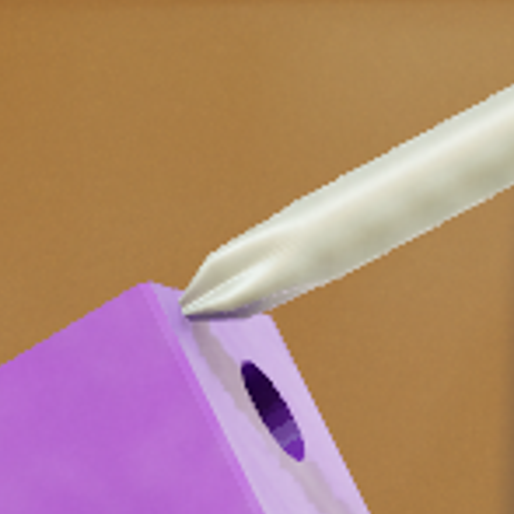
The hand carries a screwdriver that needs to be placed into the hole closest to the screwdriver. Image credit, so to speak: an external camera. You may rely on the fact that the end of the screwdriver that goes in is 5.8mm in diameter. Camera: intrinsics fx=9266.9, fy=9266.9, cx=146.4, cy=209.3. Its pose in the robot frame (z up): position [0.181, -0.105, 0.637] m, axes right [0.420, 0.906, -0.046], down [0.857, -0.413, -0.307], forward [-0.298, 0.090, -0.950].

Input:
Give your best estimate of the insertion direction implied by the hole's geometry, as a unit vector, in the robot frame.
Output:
[0.00, -0.93, -0.36]
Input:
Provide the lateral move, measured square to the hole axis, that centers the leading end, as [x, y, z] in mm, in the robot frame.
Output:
[6.2, 3.6, -9.2]
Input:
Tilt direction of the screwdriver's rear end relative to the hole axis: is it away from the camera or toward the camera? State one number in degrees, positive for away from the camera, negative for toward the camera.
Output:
9
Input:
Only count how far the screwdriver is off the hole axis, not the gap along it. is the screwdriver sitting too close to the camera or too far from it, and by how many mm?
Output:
too close to the camera, 8 mm
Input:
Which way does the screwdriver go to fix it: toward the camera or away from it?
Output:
Away from the camera, 8 mm.
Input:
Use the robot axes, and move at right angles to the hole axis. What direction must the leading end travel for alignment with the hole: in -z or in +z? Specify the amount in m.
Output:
-z, 0.009 m
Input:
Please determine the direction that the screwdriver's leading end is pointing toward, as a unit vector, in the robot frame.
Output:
[0.00, -0.98, -0.20]
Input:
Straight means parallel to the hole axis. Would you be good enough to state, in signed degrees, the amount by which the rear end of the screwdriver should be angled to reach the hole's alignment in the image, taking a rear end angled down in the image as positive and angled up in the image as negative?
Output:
-3°
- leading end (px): (183, 311)
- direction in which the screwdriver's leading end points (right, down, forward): [-0.88, 0.47, 0.11]
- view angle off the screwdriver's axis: 84°
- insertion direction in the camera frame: [-0.83, 0.50, 0.26]
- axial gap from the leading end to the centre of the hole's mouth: 0.000 m
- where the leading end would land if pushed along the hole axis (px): (180, 313)
